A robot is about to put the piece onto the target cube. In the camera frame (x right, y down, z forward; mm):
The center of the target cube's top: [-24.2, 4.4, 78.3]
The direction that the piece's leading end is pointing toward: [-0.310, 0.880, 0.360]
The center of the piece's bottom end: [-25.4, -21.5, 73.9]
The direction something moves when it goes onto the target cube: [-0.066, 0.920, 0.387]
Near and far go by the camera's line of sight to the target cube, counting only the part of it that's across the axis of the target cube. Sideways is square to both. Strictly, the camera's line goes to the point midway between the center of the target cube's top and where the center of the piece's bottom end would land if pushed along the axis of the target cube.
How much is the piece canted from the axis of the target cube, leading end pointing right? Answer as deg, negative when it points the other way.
-13.8
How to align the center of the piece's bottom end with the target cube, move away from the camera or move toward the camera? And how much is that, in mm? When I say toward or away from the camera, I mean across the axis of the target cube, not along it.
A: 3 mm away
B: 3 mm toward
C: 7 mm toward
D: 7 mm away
C
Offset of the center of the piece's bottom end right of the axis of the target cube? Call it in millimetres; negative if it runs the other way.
-1
